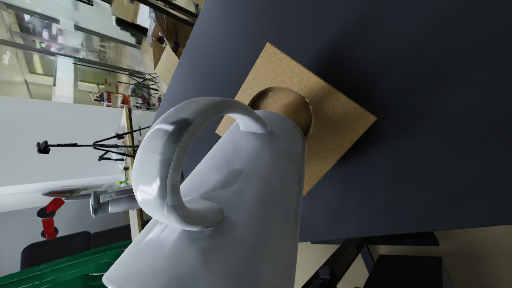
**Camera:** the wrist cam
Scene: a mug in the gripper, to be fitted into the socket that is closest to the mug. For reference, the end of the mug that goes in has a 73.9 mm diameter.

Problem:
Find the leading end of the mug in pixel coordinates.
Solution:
(267, 142)
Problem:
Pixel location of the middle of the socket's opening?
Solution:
(277, 122)
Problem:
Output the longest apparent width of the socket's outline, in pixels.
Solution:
70
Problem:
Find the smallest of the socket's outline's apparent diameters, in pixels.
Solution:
69
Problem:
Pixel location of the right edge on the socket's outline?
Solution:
(313, 123)
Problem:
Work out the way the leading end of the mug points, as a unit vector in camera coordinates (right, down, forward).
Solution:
[0.32, -0.64, 0.70]
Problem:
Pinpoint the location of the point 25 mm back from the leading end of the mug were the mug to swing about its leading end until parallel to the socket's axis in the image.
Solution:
(263, 150)
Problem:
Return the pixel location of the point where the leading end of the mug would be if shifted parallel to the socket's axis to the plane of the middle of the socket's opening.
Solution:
(271, 135)
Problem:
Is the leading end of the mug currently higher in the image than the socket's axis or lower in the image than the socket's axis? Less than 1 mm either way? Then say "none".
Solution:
Lower
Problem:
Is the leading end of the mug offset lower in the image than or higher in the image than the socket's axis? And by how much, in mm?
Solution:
15.3 mm lower
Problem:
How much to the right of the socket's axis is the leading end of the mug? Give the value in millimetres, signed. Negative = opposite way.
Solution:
-5.8
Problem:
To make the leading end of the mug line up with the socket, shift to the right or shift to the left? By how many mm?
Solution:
5.8 mm right
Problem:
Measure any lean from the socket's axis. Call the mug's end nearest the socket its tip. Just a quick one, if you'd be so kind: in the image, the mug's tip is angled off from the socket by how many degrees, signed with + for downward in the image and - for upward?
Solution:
-26°
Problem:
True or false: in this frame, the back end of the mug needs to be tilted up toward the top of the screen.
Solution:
True
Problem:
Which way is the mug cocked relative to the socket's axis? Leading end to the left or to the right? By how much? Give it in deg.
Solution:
8 degrees right
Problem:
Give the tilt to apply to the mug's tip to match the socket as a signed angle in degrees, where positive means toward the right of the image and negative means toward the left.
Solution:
-8°
